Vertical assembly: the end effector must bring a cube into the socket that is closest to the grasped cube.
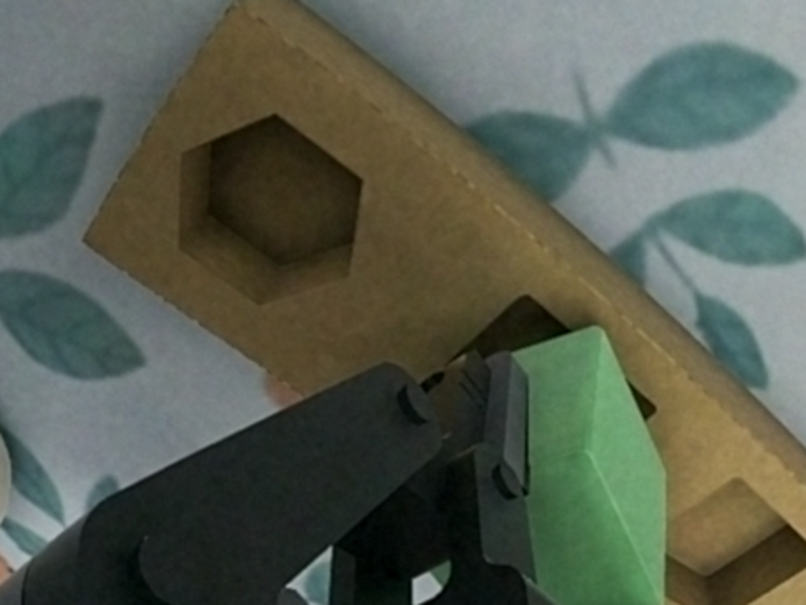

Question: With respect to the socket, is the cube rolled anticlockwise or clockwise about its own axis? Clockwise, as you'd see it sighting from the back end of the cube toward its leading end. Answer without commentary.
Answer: clockwise
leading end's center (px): [548, 427]
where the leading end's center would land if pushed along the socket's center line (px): [548, 413]
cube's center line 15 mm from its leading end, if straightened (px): [550, 475]
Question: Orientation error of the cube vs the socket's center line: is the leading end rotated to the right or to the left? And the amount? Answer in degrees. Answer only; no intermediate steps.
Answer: 8° right
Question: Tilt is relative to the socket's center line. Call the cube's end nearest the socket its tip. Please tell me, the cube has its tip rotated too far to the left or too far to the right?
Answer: Too far to the right.
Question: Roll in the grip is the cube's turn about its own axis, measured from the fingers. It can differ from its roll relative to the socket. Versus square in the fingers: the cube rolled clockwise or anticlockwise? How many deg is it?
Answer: 8° clockwise
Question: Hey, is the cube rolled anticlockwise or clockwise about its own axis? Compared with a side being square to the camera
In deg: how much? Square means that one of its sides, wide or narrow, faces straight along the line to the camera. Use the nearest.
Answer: 33° anticlockwise
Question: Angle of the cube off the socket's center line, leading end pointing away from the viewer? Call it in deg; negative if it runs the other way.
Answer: 1
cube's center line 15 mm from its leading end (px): [539, 474]
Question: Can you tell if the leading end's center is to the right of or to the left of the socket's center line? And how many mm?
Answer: 4 mm right
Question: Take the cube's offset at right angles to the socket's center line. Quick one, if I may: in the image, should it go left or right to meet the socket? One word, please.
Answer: left
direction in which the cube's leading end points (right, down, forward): [0.15, -0.63, 0.76]
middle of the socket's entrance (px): [527, 410]
